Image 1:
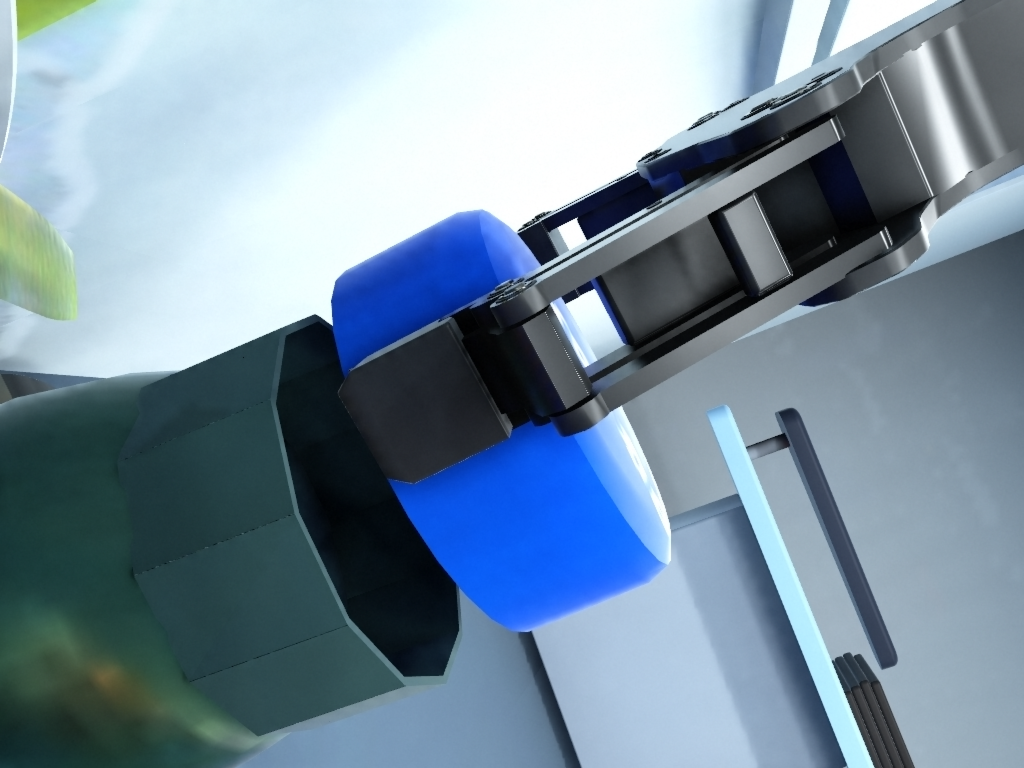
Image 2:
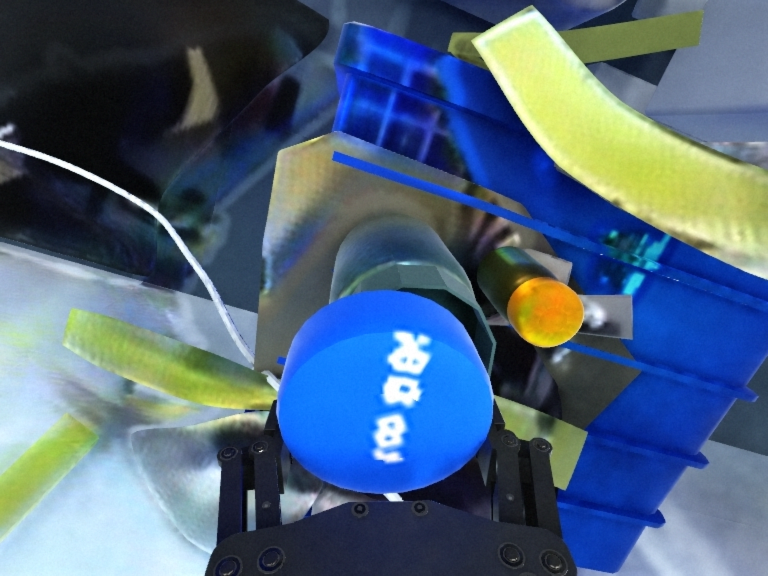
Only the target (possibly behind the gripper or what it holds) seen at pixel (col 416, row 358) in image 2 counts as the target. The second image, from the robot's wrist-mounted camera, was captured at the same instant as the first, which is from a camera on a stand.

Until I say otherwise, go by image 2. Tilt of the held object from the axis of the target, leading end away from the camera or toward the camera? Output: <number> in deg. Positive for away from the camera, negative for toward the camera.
-5
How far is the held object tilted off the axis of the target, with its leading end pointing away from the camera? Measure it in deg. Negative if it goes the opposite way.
-5
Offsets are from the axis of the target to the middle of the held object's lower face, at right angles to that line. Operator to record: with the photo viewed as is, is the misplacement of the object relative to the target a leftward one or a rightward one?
Leftward
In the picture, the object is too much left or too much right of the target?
Too much left
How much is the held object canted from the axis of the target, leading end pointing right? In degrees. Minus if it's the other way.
+2
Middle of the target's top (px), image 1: (380, 494)
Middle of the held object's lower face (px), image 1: (445, 445)
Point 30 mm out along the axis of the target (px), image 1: (540, 432)
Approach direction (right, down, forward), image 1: [-0.91, 0.36, 0.18]
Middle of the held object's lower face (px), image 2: (382, 373)
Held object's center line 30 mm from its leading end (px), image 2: (385, 429)
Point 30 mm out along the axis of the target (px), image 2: (427, 402)
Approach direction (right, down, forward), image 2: [-0.06, -0.35, 0.93]
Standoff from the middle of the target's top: 10.1 mm
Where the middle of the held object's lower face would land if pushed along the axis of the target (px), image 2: (380, 360)
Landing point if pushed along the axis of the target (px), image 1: (396, 464)
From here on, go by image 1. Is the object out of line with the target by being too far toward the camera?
No
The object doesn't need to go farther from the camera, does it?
No, it doesn't.
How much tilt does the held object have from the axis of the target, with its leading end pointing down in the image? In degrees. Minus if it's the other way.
+6
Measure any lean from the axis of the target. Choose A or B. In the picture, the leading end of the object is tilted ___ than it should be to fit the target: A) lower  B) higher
A
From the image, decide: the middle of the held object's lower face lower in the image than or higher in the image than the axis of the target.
Higher
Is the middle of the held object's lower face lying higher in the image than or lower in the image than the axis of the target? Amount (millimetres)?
Higher, 4.0 mm
